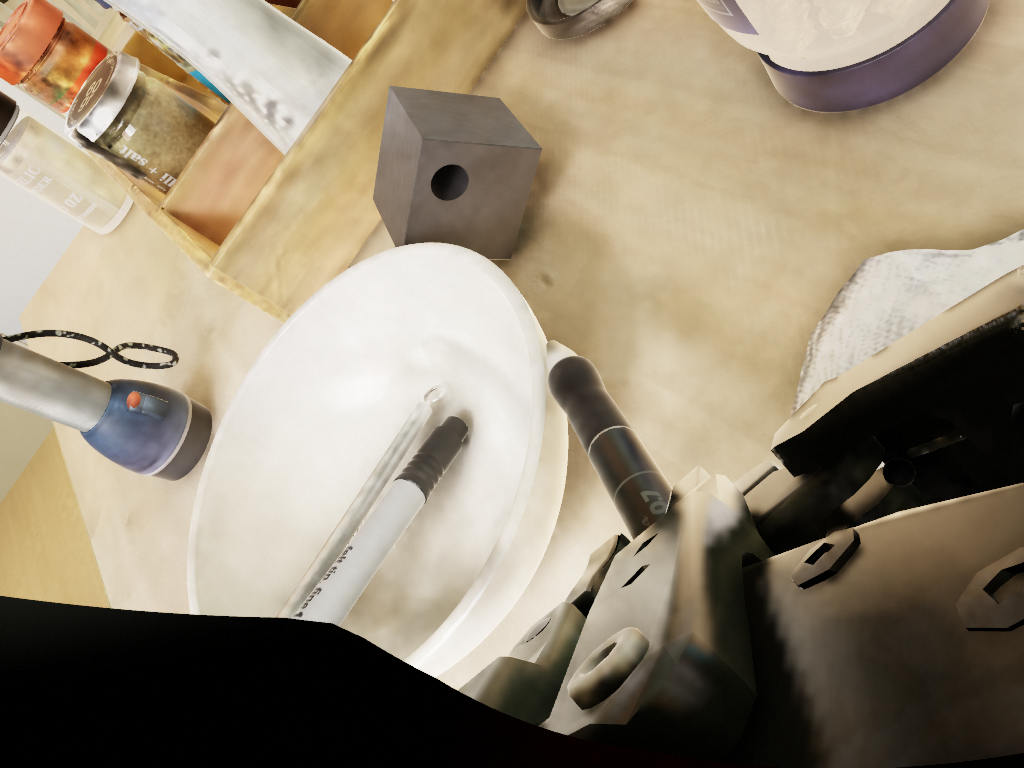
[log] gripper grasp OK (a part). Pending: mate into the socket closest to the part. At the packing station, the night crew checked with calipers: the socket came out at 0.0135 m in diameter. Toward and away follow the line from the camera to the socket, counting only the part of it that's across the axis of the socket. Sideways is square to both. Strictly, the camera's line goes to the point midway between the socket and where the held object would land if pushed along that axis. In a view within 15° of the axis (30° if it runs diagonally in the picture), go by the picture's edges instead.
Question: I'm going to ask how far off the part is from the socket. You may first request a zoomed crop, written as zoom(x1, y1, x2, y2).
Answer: zoom(310, 110, 780, 580)
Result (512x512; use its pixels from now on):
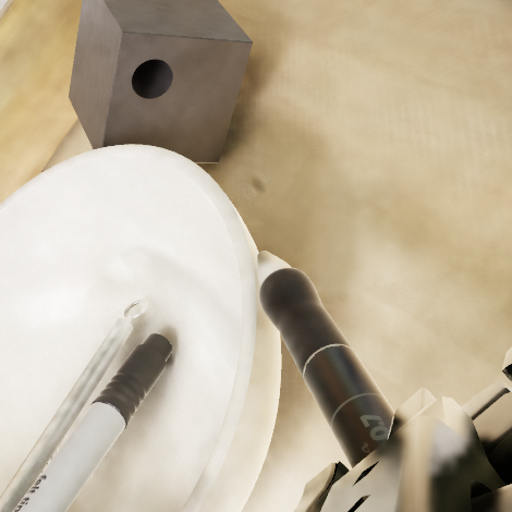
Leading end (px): (262, 255)
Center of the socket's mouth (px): (152, 79)
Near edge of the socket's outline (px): (142, 63)
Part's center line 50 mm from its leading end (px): (340, 383)
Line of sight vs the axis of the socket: 33°
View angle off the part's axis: 34°

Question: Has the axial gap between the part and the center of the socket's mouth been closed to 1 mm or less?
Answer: No
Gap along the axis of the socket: 92.9 mm
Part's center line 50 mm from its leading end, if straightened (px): (362, 413)
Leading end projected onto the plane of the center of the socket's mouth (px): (146, 68)

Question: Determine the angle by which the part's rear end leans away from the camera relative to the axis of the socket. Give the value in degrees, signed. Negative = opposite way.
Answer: -13

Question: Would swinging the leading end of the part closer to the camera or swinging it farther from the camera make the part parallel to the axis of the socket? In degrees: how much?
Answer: Closer, 13°

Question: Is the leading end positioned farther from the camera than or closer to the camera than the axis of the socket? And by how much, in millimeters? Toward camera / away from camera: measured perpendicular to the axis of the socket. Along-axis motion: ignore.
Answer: Closer, 4.4 mm

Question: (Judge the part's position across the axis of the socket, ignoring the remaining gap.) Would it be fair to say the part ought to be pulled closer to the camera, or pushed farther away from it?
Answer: pushed
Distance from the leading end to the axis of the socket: 4.4 mm
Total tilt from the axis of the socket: 13°
